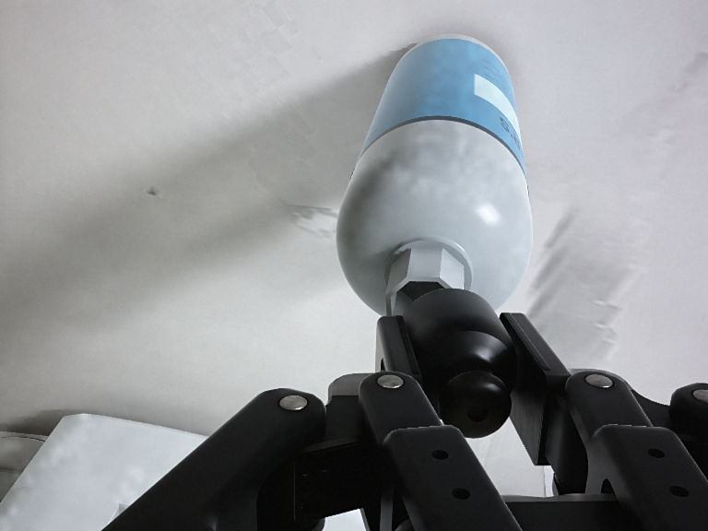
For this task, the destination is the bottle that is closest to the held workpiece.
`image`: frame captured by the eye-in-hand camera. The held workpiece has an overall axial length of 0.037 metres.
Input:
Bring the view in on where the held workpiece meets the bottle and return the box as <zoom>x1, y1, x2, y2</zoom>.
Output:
<zoom>320, 200, 610, 490</zoom>
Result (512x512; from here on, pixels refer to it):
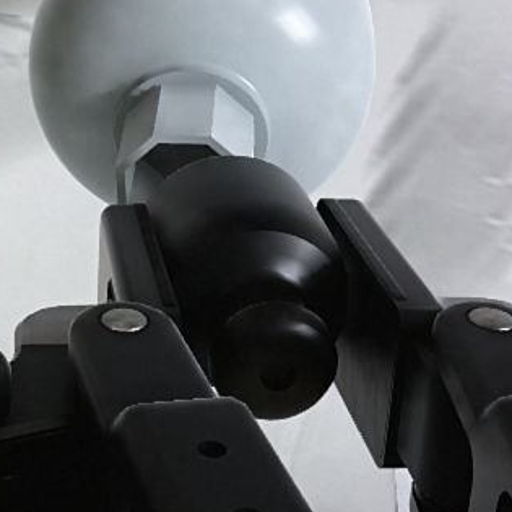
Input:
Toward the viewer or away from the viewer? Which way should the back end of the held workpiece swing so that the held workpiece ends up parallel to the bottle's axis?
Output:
Away
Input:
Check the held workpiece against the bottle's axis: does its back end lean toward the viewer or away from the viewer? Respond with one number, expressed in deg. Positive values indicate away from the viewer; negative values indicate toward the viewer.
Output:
-11
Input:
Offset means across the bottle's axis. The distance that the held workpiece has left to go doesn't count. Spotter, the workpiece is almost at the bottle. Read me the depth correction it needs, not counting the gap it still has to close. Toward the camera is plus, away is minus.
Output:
+1 mm
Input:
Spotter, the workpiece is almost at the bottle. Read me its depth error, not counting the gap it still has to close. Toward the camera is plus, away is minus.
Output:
-1 mm
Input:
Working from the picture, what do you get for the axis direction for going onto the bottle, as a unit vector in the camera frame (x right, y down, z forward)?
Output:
[0.16, -0.52, 0.84]
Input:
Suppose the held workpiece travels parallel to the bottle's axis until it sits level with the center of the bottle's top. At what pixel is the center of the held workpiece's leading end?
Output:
(226, 202)
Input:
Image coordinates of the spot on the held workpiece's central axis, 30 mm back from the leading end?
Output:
(266, 345)
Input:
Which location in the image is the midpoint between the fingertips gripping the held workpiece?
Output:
(225, 259)
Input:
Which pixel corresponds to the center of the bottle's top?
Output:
(183, 192)
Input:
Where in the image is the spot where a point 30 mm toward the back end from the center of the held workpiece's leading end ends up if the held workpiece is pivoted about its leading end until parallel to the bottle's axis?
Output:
(214, 379)
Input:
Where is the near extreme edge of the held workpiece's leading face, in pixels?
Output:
(228, 151)
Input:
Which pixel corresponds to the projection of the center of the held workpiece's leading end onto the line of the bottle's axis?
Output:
(179, 226)
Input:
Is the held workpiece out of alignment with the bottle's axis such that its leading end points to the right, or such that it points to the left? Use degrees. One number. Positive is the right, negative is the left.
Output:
-12
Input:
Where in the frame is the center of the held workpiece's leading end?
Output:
(223, 236)
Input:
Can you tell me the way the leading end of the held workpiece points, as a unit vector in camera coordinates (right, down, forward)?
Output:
[-0.05, -0.36, 0.93]
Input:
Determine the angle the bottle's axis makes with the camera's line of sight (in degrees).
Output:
35°
